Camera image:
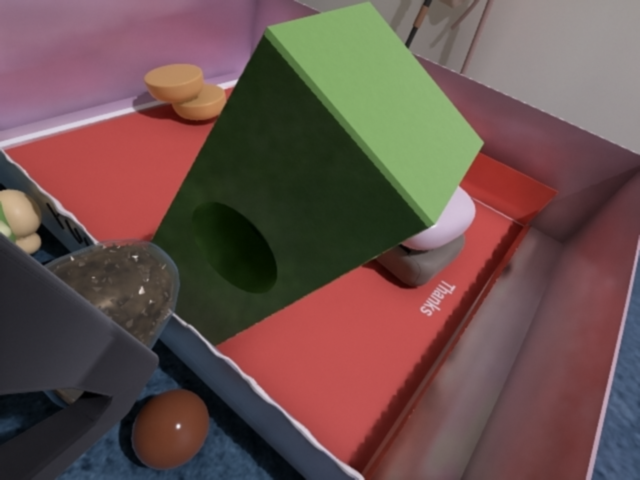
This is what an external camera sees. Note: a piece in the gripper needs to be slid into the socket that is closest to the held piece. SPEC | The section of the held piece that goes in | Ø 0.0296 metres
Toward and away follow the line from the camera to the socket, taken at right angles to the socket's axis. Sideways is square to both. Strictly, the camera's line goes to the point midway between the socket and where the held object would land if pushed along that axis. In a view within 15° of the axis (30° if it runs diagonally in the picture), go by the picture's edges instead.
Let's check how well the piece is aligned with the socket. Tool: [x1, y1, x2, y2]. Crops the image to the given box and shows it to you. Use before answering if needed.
[60, 110, 310, 360]
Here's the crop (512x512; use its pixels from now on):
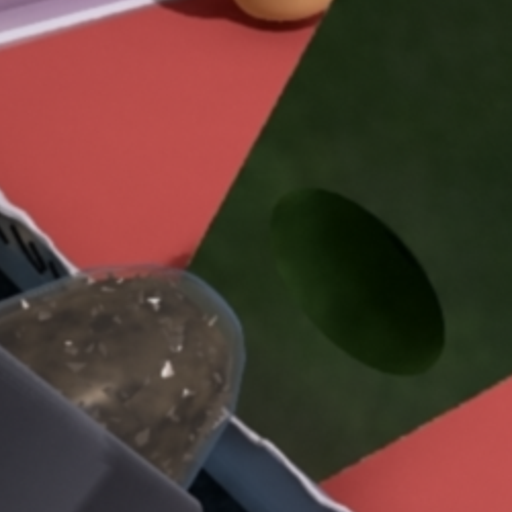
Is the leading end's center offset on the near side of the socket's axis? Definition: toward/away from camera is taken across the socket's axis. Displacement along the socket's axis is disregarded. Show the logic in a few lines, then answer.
Leading end at [207, 306], socket at [353, 287]
Gap along the axis ≈ 15.3 mm
Pushed straight in, it lands at [294, 243]
Its miss has a component of 17.4 px to the far side
Scale that way ≈ 3.82 px/mm
Offset = 17.4 / 3.82 = 4.6 mm
Answer: No
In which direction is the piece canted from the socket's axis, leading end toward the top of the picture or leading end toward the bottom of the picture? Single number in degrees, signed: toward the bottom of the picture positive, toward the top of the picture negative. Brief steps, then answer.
Leading end at [207, 306]
10 mm back along its center line: [141, 360]
If it were straight, that would be at [139, 354]
The difference has a component of 5.7 px toward the bottom of the picture
At about 8.73 px/mm, that's 5.7 / 8.73 = 0.7 mm
Its rear end leans asin(0.7 / 10) = 4° that way, so its leading end points toward the top of the picture
Answer: -4
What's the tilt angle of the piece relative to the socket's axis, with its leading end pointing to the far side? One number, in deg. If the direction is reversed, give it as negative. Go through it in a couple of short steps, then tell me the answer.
If it were straight, the piece would be seen about 67° from end-on
It's seen about 71° from end-on
Its rear end leans 71 - 67 = 4° to the far side, so its leading end points to the near side
Answer: -4
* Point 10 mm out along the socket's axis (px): [301, 330]
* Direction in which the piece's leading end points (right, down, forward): [0.52, -0.61, 0.60]
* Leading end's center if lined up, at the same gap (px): [271, 355]
